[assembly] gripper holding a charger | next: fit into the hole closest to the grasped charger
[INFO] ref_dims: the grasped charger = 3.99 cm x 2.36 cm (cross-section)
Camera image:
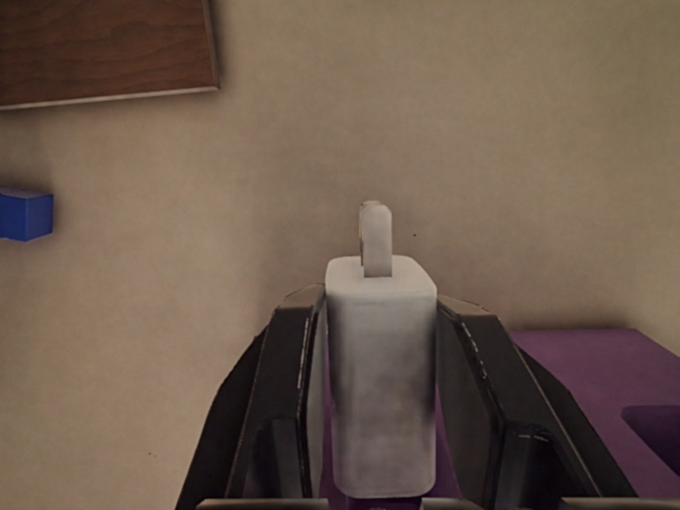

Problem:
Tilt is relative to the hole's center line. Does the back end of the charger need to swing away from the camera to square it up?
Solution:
No
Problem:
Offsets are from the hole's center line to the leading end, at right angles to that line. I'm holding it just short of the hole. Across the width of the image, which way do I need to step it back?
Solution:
To the right.
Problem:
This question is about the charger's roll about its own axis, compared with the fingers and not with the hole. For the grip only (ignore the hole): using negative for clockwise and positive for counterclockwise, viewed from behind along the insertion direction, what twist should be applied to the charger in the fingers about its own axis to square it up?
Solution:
-2°
